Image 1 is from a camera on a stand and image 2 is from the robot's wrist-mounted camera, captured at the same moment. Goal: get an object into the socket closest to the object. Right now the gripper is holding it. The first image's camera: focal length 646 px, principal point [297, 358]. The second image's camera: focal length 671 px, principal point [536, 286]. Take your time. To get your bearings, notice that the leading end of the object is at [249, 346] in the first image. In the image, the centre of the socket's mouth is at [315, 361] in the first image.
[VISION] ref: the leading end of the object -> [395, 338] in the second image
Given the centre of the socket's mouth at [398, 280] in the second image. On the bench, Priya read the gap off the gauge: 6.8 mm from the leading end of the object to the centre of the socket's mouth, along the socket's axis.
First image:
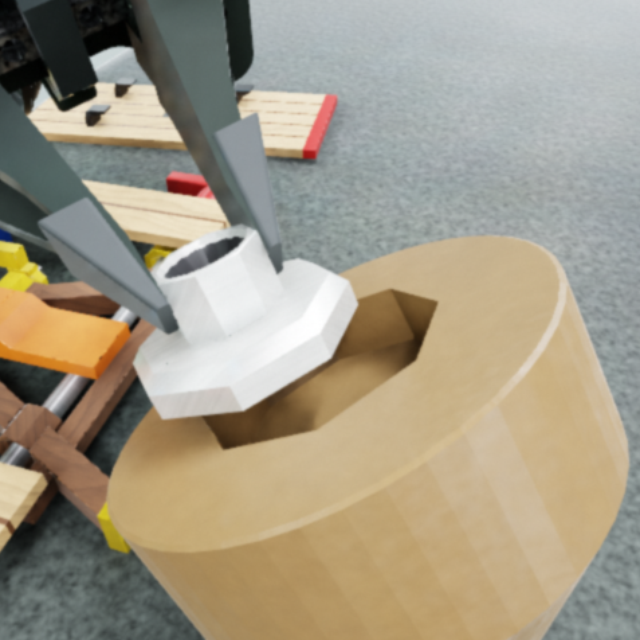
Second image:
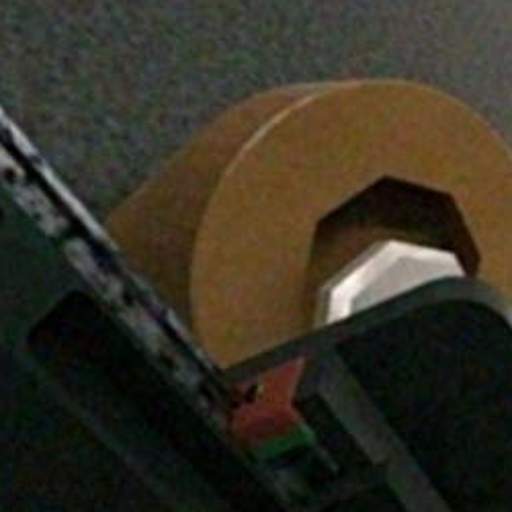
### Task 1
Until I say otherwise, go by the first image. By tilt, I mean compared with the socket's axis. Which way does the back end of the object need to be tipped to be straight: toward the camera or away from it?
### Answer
The back end needs to be tipped away from the camera.

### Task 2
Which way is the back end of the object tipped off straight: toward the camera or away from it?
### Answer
The back end is tipped toward the camera.

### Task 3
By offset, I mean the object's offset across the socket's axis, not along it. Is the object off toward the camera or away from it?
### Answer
away

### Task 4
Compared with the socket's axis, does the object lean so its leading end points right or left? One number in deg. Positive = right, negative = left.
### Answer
-5

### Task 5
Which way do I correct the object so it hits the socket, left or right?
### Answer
right
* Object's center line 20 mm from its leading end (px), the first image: [208, 265]
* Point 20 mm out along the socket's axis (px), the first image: [266, 278]
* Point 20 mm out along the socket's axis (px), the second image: [443, 295]
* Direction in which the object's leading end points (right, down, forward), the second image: [-0.73, -0.06, 0.68]
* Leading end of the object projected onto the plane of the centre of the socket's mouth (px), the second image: [381, 332]
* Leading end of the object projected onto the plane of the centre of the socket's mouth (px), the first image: [265, 372]

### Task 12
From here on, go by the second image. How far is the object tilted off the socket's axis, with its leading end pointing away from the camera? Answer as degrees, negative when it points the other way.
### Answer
-1
